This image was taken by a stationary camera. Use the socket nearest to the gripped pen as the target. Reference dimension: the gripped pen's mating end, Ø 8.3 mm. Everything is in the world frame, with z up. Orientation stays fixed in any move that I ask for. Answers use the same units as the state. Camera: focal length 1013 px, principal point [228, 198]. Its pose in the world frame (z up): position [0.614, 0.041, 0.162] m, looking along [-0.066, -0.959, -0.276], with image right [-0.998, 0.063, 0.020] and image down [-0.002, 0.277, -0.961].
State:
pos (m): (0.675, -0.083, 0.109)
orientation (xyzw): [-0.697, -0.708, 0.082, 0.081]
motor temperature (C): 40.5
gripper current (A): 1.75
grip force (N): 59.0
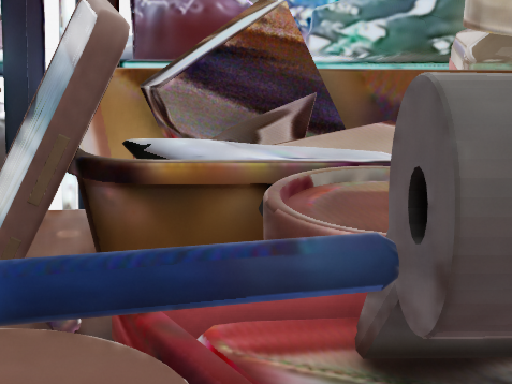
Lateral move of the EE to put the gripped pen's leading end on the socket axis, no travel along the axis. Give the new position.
(0.675, -0.090, 0.115)
